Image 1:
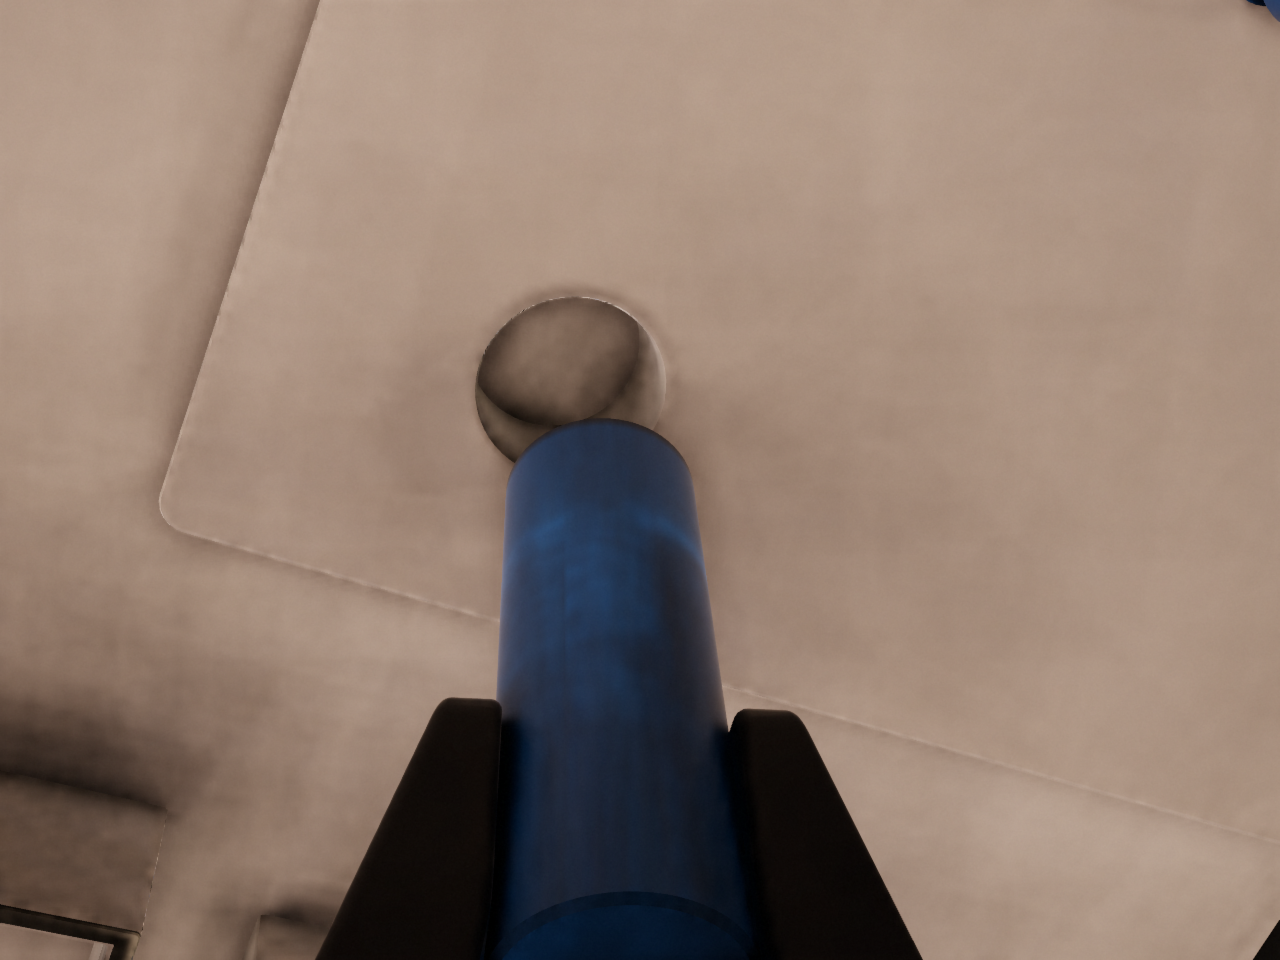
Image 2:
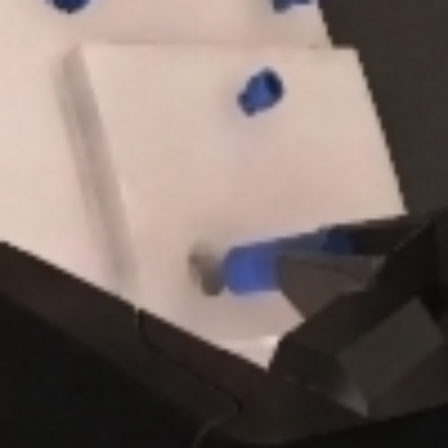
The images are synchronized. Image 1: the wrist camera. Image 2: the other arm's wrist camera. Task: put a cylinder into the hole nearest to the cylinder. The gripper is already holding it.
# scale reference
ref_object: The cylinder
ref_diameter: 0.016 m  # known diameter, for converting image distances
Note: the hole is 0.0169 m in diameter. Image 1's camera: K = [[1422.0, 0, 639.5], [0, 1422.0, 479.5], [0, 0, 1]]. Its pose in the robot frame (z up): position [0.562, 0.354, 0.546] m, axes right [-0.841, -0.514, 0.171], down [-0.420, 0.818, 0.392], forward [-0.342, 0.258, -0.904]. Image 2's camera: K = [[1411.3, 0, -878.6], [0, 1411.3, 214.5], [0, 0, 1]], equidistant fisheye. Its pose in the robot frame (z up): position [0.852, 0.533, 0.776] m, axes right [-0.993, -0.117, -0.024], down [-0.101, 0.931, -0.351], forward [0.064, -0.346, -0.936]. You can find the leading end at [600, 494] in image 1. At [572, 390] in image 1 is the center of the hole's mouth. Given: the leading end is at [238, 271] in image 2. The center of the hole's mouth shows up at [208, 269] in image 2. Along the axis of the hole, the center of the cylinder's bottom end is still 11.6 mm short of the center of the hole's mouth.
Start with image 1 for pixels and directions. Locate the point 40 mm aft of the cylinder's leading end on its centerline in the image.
[617, 866]
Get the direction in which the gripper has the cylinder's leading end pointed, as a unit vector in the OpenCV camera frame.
[-0.05, -0.57, 0.82]
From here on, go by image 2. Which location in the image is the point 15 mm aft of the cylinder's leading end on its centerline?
[267, 266]
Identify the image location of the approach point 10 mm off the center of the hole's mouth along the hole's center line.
[226, 259]
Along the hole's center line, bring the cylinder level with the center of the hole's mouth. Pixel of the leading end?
[217, 282]
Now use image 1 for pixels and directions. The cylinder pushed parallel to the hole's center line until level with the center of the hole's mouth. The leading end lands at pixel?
[581, 444]
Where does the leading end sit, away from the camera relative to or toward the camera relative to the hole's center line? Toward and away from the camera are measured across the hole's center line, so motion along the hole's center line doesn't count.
away
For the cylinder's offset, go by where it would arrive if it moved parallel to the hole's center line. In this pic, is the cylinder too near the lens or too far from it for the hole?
Too far
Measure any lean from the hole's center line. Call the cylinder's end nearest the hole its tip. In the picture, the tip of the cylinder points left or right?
right
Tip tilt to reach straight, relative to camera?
9° away from the camera.
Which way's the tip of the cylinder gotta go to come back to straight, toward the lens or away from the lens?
Away
